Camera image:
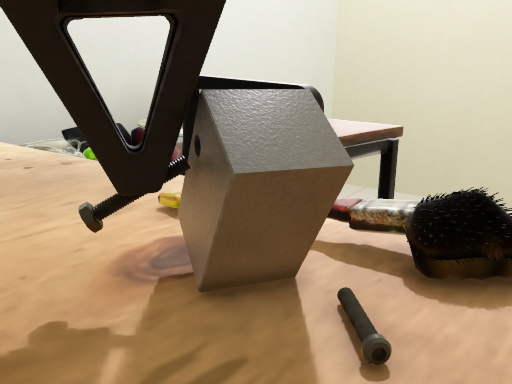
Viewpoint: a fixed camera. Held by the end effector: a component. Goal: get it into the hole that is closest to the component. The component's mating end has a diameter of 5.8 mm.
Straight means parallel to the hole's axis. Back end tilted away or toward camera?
away
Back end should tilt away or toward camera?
toward
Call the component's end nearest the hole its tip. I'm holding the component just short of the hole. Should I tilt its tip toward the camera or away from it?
Away from the camera.
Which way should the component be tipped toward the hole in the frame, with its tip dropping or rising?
dropping
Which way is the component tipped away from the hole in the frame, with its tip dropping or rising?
rising
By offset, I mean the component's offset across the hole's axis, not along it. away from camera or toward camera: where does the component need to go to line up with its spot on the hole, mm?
toward camera, 6.1 mm
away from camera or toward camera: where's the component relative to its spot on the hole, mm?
away from camera, 6.1 mm
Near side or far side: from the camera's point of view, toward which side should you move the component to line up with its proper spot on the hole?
Near side
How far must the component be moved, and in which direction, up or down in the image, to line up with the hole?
5.4 mm up
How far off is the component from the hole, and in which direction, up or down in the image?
5.4 mm down
